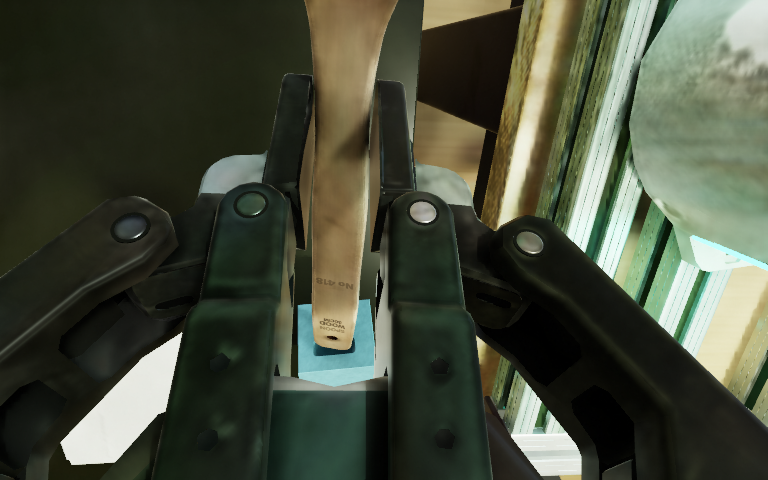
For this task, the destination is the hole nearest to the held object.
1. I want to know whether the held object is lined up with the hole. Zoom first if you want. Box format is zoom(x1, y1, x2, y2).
zoom(250, 240, 400, 390)
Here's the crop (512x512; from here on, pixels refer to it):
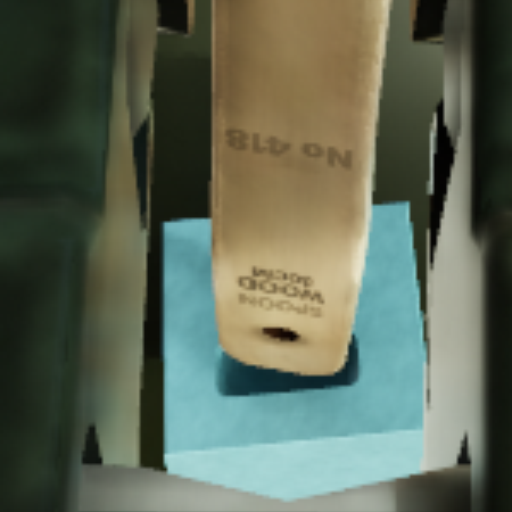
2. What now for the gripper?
Tilt the held object's rear end 2° to the left and 8° away from the viewer, pivoting on its leading end. Twist it 15° anticlockwise, as seen from its rear end. Then push it straight in.
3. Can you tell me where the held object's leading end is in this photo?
(284, 352)
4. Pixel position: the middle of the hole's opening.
(287, 364)
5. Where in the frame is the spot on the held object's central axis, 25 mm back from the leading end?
(285, 303)
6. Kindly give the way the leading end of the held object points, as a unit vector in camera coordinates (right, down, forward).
[-0.11, 0.50, 0.86]
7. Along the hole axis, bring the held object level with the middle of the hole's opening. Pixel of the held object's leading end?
(285, 362)
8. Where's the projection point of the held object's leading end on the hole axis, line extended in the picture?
(286, 353)
